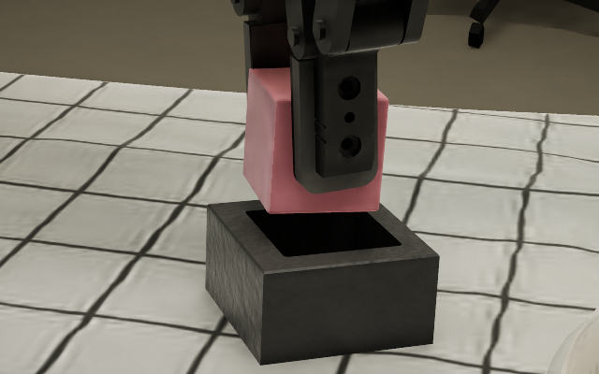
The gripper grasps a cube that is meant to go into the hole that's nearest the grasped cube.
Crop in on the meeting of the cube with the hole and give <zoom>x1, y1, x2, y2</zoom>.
<zoom>170, 14, 530, 374</zoom>
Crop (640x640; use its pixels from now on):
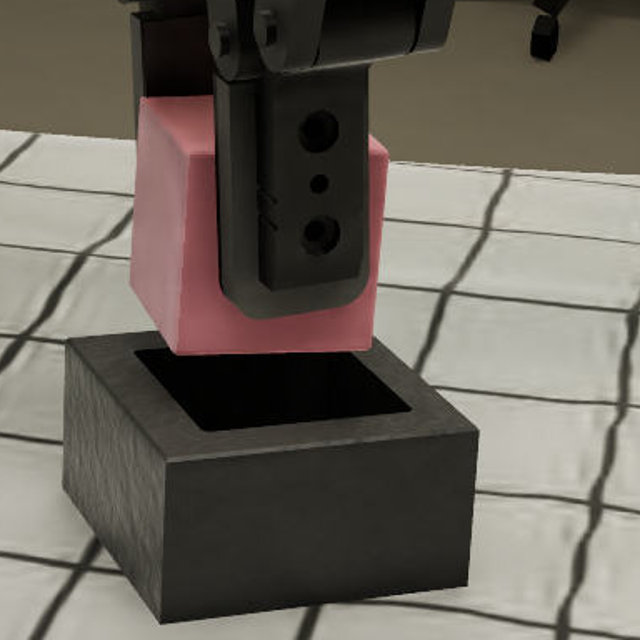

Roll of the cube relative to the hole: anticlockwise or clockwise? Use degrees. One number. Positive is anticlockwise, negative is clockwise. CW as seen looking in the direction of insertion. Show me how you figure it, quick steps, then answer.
Across its lower end, its midline runs from (149, 320) to (342, 316)
Matched to the hole, that would run from (151, 323) to (339, 313)
So it's rolled about 5° clockwise
Answer: -5

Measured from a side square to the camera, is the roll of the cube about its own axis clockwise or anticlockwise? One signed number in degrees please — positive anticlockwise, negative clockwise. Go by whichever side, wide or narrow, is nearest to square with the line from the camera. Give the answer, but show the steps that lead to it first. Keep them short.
Across its lower end, its midline runs from (149, 320) to (342, 316)
Square to the camera, that would run from (146, 310) to (347, 325)
So it's rolled about 16° anticlockwise
Answer: 16

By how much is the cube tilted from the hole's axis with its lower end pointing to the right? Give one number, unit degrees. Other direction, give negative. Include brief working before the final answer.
Lower end at (247, 318)
10 mm back along its center line: (251, 259)
If it were straight, that would be at (249, 259)
The difference has a component of 1.8 px to the right
At about 6.34 px/mm, that's 1.8 / 6.34 = 0.3 mm
Its back end leans asin(0.3 / 10) = 2° that way, so its lower end points to the left
Answer: -2

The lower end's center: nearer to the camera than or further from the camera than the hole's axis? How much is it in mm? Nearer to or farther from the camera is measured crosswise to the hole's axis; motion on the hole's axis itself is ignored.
2.2 mm further

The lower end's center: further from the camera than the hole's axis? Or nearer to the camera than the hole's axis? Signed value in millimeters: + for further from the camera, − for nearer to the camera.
2.2

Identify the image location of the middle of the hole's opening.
(269, 380)

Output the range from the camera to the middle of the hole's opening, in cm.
41.8 cm

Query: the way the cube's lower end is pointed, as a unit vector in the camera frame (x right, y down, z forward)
[-0.07, 0.94, 0.33]

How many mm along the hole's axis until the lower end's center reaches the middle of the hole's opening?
9.5 mm

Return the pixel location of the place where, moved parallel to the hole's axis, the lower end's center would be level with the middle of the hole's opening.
(244, 374)
